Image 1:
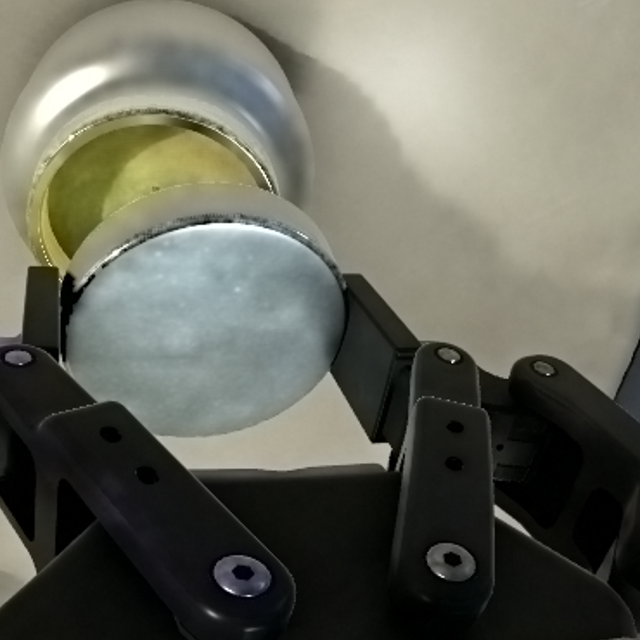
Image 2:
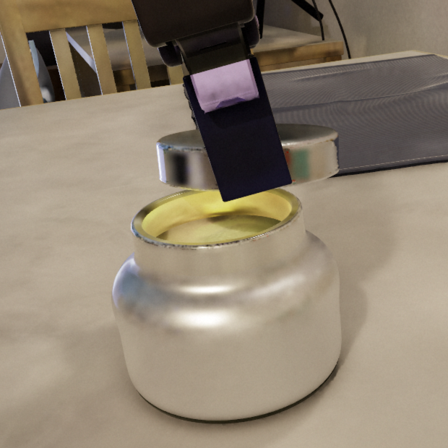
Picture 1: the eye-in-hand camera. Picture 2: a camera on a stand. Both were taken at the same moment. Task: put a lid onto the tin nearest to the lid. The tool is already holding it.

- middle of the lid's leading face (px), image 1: [200, 303]
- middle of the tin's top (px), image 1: [153, 231]
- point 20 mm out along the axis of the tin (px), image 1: [150, 281]
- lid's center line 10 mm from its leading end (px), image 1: [206, 332]
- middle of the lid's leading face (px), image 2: [250, 172]
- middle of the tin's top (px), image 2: [216, 210]
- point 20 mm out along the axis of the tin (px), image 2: [209, 154]
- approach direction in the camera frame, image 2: [0.07, 0.89, 0.46]
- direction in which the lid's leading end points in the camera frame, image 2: [0.04, 0.94, 0.34]
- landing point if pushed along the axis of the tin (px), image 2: [252, 195]
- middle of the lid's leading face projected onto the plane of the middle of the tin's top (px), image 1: [199, 282]
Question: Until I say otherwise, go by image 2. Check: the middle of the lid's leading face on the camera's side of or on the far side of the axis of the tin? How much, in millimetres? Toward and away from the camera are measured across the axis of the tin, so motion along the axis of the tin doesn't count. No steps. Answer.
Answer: 12 mm to the far side
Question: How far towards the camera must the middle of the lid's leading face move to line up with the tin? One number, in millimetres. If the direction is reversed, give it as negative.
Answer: +12
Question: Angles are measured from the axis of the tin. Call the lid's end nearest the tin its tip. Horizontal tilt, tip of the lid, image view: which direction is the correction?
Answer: Right
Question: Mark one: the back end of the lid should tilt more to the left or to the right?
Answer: left
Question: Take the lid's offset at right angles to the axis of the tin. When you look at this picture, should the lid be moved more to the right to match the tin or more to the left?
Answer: left
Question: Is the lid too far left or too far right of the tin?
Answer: right
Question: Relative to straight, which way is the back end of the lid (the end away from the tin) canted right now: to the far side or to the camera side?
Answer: Far side
